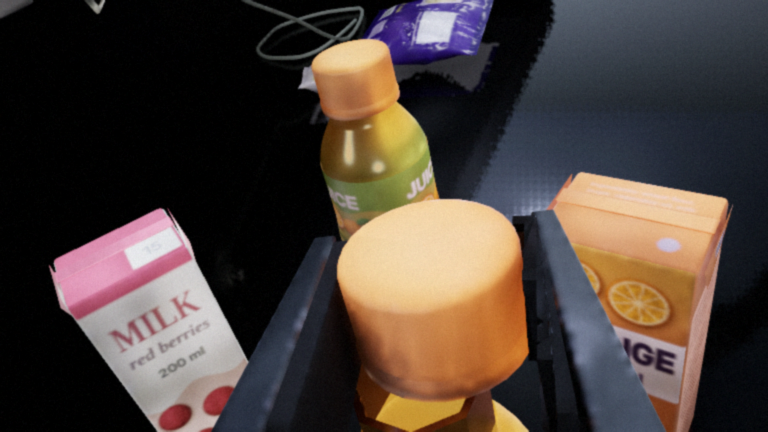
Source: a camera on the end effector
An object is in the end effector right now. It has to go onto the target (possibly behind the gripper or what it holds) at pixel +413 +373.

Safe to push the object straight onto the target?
Not yet. Swing the object's tail end 5° to the near side, pivoting on its bottom. Move the object 7 mm left and 3 mm to the near side. Then push it straight on.

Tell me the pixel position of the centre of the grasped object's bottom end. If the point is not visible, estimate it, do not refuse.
x=444, y=332

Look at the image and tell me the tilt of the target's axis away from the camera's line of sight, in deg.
39°

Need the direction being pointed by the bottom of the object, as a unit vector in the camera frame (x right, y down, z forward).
[0.22, 0.83, 0.52]

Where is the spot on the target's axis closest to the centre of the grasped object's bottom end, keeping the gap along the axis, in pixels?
x=407, y=352

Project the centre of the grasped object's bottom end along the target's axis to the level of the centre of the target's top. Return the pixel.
x=448, y=353
